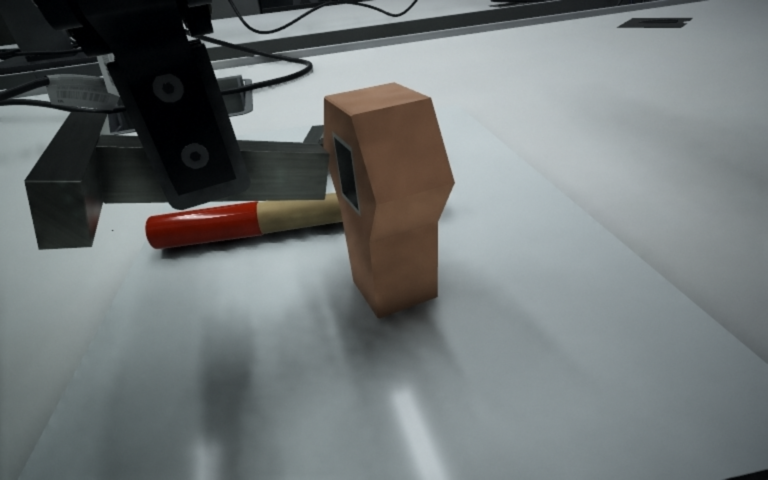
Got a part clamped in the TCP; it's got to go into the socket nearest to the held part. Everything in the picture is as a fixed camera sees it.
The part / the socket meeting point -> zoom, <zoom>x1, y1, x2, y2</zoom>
<zoom>210, 60, 390, 240</zoom>
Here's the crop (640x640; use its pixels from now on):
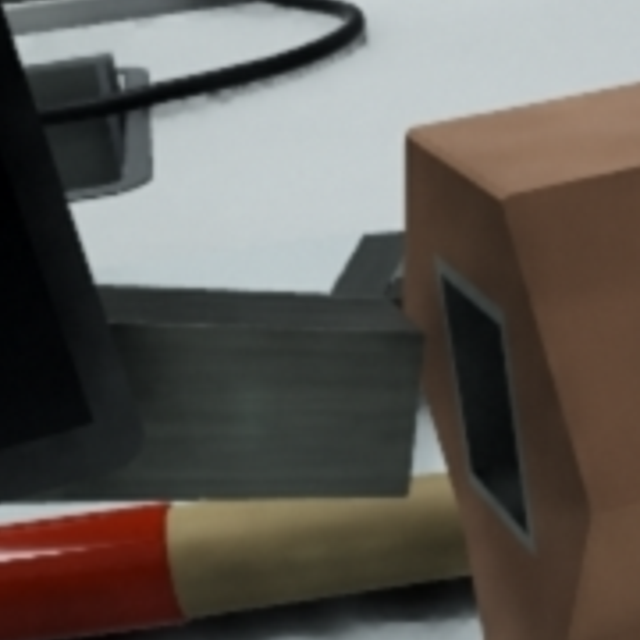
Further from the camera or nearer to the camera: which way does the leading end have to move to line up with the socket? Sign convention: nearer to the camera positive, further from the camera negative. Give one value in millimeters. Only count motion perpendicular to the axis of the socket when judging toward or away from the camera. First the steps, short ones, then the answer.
Leading end at [400, 395], socket at [484, 404]
Gap along the axis ≈ 5.1 mm
Pushed straight in, it lands at [454, 382]
Its miss has a component of 23.7 px further from the camera
Scale that way ≈ 2.89 px/mm
Offset = 23.7 / 2.89 = 8.2 mm
=> 8.2
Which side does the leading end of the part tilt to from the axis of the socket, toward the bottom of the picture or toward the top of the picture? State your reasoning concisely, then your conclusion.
Leading end at [400, 395]
20 mm back along its center line: [170, 393]
If it were straight, that would be at [177, 452]
The difference has a component of 58.3 px toward the top of the picture
At about 12.09 px/mm, that's 58.3 / 12.09 = 4.8 mm
Its rear end leans asin(4.8 / 20) = 14° that way, so its leading end points toward the bottom of the picture
=> Down
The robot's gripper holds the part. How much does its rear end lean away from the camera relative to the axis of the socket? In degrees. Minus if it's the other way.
-6
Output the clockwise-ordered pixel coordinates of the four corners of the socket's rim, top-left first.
[440, 273], [500, 325], [529, 537], [471, 472]
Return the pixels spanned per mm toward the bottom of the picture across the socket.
11.9
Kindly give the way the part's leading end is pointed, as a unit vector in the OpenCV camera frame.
[0.90, -0.06, 0.43]
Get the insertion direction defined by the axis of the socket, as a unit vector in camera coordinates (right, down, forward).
[0.91, -0.29, 0.30]
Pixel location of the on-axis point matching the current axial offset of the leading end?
[428, 419]
